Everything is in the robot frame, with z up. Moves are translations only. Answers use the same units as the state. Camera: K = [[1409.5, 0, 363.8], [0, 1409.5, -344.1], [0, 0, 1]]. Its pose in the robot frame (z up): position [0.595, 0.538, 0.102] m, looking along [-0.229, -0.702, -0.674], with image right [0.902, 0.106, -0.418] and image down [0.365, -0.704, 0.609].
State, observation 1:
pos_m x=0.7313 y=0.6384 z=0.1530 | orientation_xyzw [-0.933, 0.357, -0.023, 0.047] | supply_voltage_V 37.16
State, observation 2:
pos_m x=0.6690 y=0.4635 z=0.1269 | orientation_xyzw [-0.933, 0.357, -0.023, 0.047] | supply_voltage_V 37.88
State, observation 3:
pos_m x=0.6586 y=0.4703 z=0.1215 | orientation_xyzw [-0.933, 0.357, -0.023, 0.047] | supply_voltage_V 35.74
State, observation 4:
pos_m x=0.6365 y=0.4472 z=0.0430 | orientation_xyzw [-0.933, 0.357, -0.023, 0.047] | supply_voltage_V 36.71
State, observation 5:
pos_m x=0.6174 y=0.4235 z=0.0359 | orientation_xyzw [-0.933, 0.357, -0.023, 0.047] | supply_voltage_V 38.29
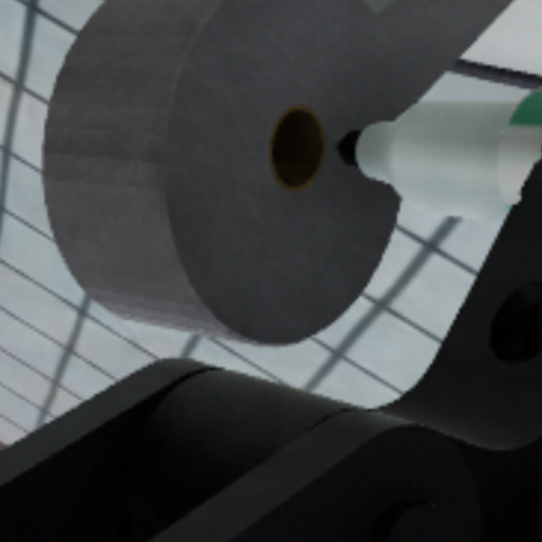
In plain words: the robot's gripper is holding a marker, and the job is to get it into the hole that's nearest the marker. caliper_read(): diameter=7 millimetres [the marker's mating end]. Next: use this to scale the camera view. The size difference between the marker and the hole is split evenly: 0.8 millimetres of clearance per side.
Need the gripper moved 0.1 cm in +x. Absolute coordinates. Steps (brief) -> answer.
Now at x=0.6174 y=0.4235 z=0.0359
Move by x=0.0010 y=0.0000 z=0.0000
x: 0.6174 + 0.0010 = 0.6184
y: 0.4235 + 0.0000 = 0.4235
z: 0.0359 + 0.0000 = 0.0359
Final answer: x=0.6184 y=0.4235 z=0.0359
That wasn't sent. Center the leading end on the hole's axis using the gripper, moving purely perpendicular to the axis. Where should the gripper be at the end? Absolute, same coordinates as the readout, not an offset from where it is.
x=0.6147 y=0.4269 z=0.0393
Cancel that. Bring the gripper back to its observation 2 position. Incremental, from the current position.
x=0.0516 y=0.0400 z=0.0910
